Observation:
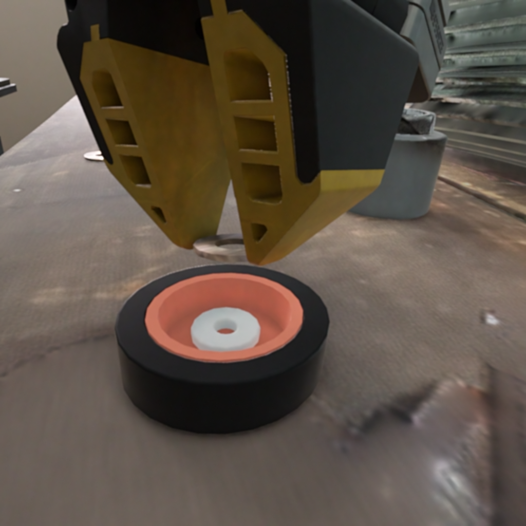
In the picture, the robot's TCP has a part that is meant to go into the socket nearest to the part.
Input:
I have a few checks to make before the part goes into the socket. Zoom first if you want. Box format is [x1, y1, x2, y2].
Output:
[130, 140, 430, 440]
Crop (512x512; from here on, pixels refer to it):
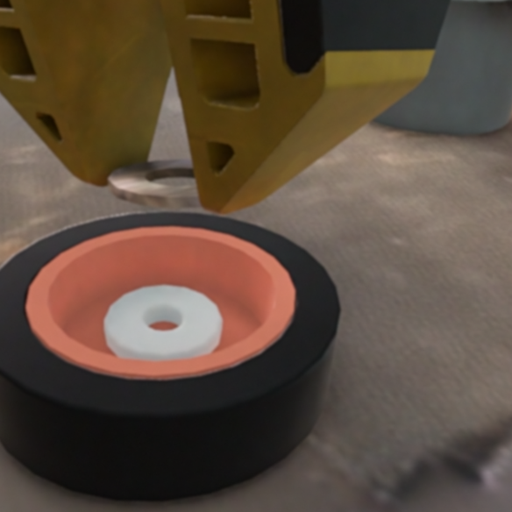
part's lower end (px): [179, 186]
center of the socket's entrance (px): [163, 288]
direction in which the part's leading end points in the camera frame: [-0.02, 0.95, 0.31]
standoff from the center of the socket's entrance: 21.4 mm
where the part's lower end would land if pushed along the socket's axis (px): [176, 281]
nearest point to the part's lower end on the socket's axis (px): [166, 192]
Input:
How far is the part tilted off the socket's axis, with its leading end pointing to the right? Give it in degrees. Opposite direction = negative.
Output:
2
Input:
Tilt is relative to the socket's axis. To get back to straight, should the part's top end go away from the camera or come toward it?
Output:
Toward
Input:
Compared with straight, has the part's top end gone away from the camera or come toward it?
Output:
Away
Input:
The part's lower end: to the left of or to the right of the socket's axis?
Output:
right
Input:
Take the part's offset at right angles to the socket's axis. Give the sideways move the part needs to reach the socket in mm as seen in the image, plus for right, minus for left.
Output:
-2.5 mm
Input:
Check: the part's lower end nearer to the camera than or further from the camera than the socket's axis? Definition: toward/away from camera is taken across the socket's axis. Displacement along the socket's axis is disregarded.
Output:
further
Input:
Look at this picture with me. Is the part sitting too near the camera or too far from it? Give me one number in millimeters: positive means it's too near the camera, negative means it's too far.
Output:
-2.5 mm
